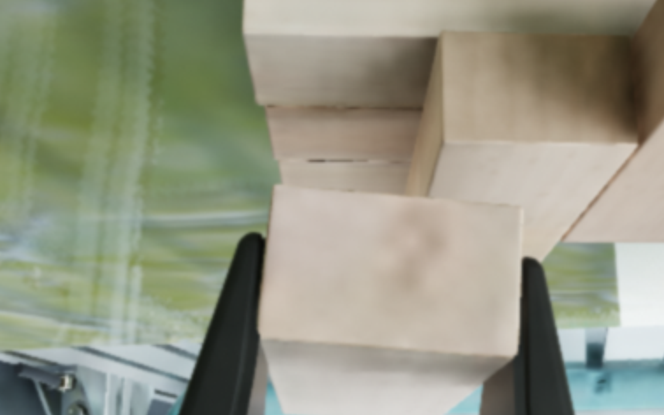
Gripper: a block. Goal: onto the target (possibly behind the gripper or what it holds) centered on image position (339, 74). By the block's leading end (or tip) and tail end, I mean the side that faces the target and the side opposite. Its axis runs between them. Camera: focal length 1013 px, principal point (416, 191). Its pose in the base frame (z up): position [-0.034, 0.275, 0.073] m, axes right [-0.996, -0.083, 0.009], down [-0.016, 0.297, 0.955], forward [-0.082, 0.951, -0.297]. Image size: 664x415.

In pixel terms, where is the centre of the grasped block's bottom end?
(377, 279)
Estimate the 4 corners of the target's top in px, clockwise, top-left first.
(239, 30), (441, 36), (423, 110), (253, 106)
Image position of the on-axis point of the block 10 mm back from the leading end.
(371, 356)
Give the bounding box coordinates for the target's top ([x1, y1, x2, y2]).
[239, 30, 441, 110]
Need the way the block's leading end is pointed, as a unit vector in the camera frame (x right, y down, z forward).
[0.06, -0.95, 0.31]
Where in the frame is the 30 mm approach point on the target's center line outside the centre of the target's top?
(336, 290)
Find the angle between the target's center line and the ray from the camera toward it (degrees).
66
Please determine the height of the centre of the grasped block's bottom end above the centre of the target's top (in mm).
28.1
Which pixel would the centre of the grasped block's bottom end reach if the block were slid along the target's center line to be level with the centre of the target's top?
(377, 80)
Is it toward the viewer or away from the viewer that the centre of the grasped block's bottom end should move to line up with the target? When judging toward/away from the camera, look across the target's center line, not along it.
toward
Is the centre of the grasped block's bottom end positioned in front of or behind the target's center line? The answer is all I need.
behind
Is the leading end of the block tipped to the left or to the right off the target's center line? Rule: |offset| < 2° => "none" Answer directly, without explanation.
right
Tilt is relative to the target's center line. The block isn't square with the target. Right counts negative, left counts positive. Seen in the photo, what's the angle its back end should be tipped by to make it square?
-4°
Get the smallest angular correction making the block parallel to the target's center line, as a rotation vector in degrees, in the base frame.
[0, -4, 0]
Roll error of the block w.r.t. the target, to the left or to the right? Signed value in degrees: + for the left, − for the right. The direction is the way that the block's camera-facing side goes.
-1
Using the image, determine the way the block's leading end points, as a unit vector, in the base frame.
[-0.07, 0.00, -1.00]
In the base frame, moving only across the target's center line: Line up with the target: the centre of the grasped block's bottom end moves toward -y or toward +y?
-y
